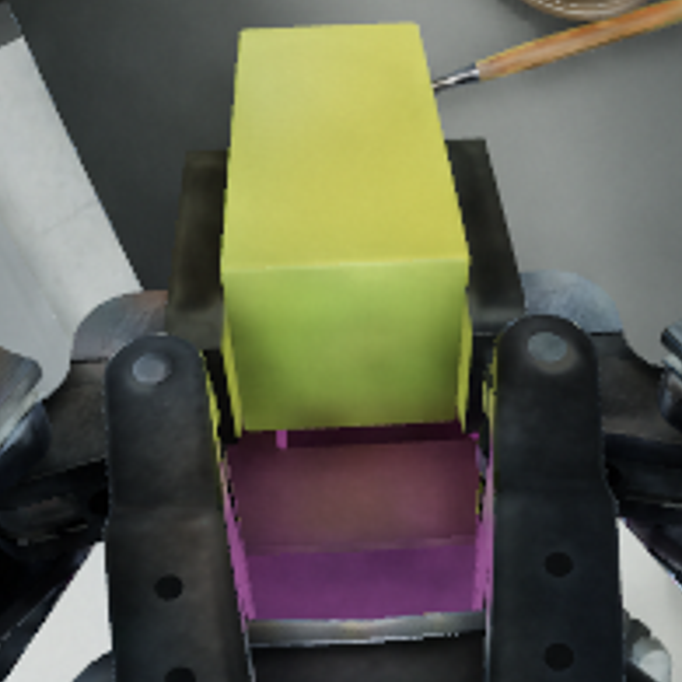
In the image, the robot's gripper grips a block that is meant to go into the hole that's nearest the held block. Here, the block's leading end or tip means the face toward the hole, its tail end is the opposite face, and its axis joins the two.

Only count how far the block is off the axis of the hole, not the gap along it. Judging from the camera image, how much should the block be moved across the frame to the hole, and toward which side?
4.9 mm toward the right
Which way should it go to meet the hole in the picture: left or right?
Right
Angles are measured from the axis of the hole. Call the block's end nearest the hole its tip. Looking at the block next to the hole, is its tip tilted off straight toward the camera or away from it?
Its tip is tilted off away from the camera.
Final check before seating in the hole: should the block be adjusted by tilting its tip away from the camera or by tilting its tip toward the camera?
It should be adjusted by tilting its tip 5° toward the camera.
